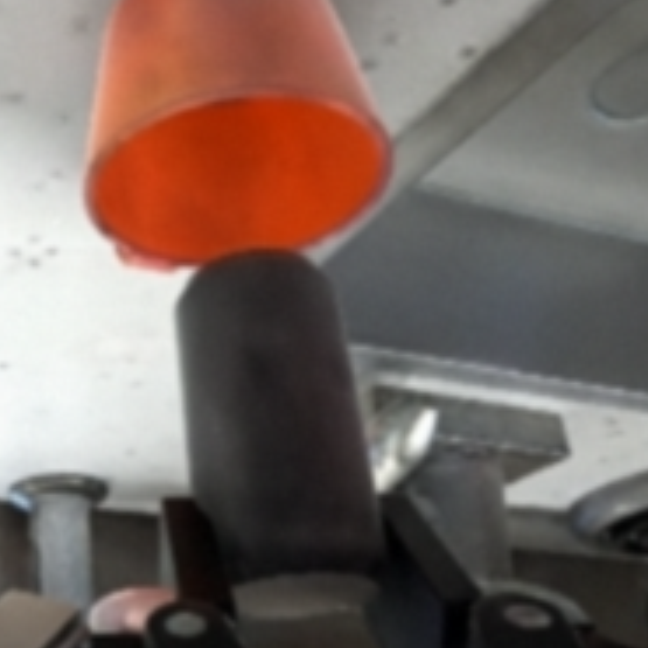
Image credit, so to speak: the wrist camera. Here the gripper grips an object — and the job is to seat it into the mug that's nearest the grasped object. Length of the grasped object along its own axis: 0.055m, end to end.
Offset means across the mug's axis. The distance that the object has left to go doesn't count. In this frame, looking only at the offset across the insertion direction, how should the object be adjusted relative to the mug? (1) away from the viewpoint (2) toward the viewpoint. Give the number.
1
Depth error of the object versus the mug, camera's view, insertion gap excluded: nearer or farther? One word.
nearer
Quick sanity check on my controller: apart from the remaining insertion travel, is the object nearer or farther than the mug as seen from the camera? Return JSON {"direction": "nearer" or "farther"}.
{"direction": "nearer"}
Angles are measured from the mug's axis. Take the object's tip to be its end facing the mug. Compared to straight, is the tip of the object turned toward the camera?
No
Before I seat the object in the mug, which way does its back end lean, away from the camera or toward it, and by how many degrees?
Toward the camera, by 3 degrees.
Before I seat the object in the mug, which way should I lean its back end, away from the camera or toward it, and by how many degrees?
Away from the camera, by 3 degrees.
